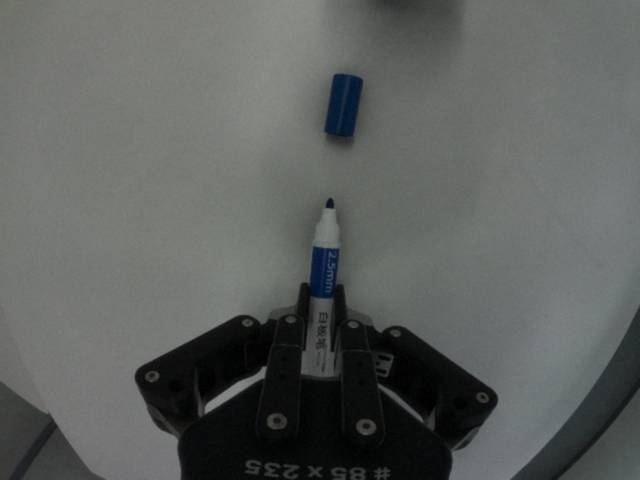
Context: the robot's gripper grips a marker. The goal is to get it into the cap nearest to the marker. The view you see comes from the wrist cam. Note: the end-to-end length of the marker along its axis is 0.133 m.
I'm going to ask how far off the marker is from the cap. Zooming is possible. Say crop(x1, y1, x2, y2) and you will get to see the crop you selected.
crop(260, 80, 450, 270)
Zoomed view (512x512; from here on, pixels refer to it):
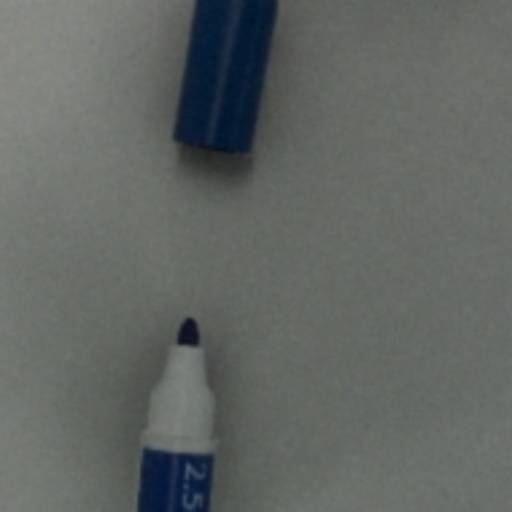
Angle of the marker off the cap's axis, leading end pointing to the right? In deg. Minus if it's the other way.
-5
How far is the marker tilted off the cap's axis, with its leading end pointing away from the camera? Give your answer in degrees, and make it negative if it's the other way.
14
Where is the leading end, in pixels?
[190, 317]
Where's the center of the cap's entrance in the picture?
[211, 148]
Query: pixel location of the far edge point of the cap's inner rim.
[211, 149]
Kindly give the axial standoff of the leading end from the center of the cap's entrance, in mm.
35 mm
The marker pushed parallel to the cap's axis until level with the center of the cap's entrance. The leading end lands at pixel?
[220, 149]
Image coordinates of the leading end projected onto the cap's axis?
[181, 315]
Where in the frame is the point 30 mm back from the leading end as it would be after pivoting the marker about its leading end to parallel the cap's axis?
[165, 453]
